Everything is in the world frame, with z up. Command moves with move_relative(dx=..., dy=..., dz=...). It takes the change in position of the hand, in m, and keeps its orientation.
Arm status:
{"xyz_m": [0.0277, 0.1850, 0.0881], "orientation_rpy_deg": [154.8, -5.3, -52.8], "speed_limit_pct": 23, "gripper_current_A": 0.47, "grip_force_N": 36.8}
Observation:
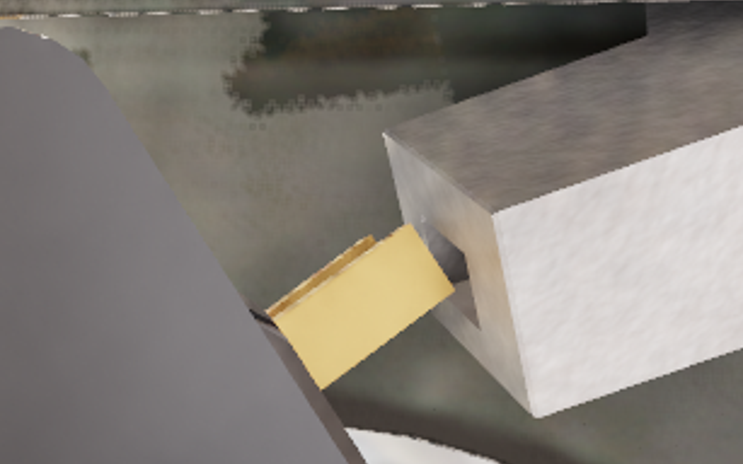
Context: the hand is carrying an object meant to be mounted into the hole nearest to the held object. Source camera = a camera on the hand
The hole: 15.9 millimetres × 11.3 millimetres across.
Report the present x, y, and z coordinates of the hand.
[0.0277, 0.1850, 0.0881]
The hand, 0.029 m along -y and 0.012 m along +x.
move_relative(dx=0.0120, dy=-0.0290, dz=0.0000)
